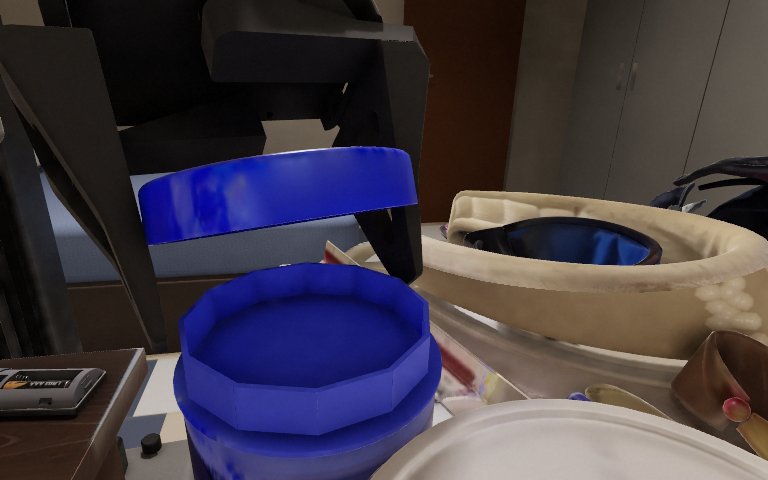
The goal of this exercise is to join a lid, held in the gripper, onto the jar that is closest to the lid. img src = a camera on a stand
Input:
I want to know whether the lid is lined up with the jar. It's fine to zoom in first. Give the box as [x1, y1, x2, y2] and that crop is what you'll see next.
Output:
[60, 20, 520, 480]
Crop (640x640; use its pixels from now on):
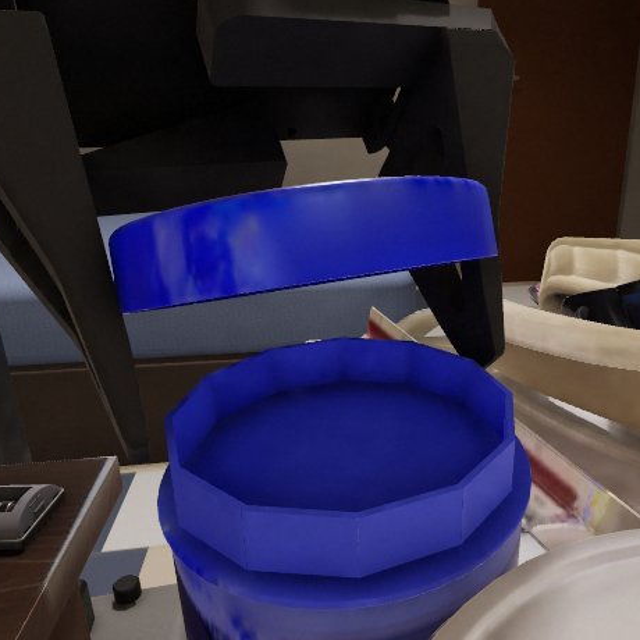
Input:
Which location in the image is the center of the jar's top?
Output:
[348, 404]
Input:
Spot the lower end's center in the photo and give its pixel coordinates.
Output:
[321, 284]
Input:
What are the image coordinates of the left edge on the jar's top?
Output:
[165, 417]
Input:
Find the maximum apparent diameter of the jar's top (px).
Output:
351
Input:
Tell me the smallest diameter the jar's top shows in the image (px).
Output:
179
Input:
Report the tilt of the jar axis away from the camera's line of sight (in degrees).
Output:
60.6
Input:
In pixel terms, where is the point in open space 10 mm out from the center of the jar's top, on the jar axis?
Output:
[346, 360]
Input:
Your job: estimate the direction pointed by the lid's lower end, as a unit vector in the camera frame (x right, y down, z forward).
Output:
[0.15, 0.99, 0.06]
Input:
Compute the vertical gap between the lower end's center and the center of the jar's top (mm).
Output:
22
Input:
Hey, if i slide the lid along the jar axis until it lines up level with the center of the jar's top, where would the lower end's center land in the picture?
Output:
[325, 376]
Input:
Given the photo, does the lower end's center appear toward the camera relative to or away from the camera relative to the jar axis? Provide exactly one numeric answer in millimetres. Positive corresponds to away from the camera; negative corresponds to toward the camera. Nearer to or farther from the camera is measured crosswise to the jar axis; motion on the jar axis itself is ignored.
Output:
+13
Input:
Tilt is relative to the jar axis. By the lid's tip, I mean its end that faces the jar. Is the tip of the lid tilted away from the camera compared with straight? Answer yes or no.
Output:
no
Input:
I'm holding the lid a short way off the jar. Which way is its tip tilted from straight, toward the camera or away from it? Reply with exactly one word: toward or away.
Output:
toward
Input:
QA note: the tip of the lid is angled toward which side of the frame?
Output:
Right
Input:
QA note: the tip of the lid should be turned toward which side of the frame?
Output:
Left
